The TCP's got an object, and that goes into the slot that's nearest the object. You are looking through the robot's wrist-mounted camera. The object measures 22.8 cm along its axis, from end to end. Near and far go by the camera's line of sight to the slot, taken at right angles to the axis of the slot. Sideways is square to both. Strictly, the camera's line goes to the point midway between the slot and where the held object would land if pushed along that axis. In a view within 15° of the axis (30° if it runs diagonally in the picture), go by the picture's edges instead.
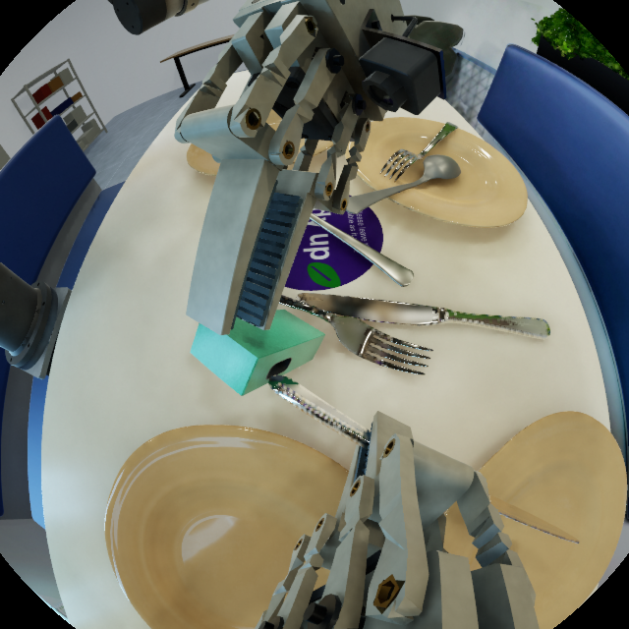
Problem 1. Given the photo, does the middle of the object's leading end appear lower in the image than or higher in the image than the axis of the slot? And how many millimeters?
6.4 mm lower

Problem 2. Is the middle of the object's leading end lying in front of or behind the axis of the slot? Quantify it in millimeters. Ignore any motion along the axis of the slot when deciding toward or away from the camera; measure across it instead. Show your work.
Leading end at (272, 377), slot at (280, 367)
Gap along the axis ≈ 0.9 mm
Pushed straight in, it lands at (271, 376)
Its miss has a component of 2.0 px toward the viewer
Scale that way ≈ 0.59 px/mm
Offset = 2.0 / 0.59 = 3.4 mm
Final answer: 3.4 mm in front

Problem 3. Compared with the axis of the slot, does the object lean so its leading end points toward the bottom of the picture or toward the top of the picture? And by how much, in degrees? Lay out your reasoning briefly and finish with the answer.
Leading end at (272, 377)
50 mm back along its center line: (356, 433)
If it were straight, that would be at (356, 433)
The difference has a component of 0.0 px toward the bottom of the picture
At about 2.08 px/mm, that's 0.0 / 2.08 = 0.0 mm
Its tail end leans asin(0.0 / 50) = 0° that way
Final answer: 0°

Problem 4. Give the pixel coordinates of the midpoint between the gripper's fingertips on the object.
(384, 436)

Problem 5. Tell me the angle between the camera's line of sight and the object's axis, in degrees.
73

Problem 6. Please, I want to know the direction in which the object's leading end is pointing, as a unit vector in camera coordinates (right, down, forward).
[-0.82, -0.49, 0.29]

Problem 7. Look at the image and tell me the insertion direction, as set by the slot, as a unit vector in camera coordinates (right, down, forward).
[-0.82, -0.48, 0.30]

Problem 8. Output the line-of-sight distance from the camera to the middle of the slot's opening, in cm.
14.4 cm
